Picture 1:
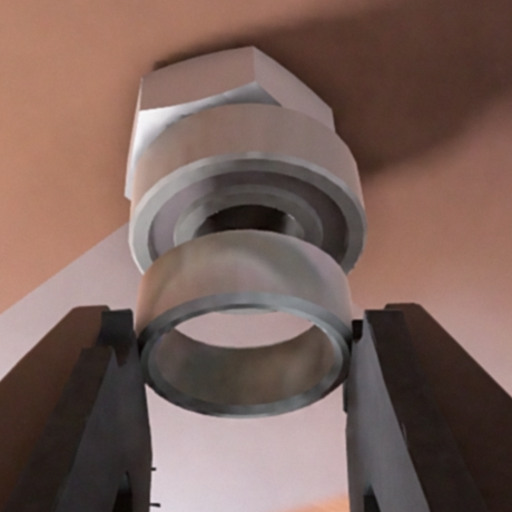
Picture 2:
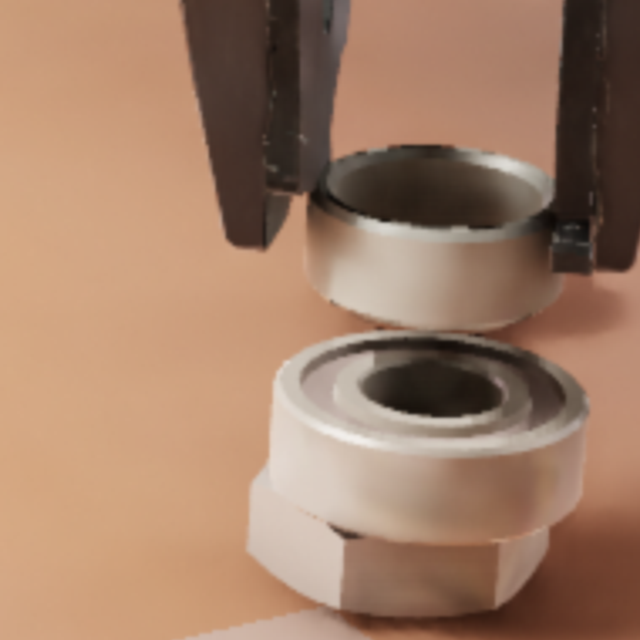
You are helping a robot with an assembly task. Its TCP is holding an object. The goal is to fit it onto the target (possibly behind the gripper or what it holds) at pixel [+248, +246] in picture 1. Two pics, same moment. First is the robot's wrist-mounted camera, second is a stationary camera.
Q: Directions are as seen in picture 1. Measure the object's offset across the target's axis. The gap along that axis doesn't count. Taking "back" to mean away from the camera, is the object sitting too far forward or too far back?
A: too far forward
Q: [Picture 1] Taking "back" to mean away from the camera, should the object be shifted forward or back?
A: back
